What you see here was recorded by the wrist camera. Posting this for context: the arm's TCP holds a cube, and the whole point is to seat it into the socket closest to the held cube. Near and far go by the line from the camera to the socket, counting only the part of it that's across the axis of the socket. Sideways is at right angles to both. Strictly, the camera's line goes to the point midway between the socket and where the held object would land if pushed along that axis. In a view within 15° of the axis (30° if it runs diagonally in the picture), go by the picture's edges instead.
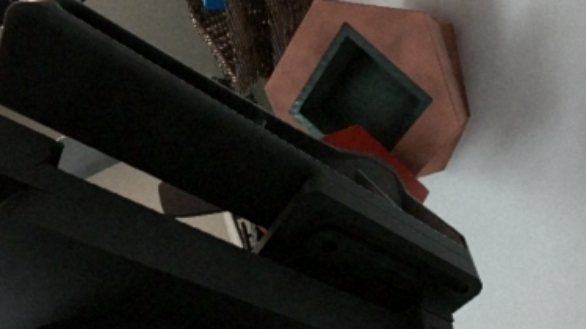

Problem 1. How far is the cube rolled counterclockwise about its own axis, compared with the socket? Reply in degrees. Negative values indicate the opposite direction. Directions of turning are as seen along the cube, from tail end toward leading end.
-1
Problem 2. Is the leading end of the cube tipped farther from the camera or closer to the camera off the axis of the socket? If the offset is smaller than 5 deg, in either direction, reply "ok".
ok
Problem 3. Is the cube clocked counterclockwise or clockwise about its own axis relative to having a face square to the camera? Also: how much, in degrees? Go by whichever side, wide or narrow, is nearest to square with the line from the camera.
Counterclockwise, 6 deg
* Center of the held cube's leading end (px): x=365, y=189
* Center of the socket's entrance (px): x=355, y=106
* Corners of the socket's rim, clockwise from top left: x=346, y=34, x=420, y=100, x=363, y=170, x=297, y=111
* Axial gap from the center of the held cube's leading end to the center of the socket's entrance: 0.0153 m
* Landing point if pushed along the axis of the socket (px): x=374, y=182
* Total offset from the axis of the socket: 0.0435 m
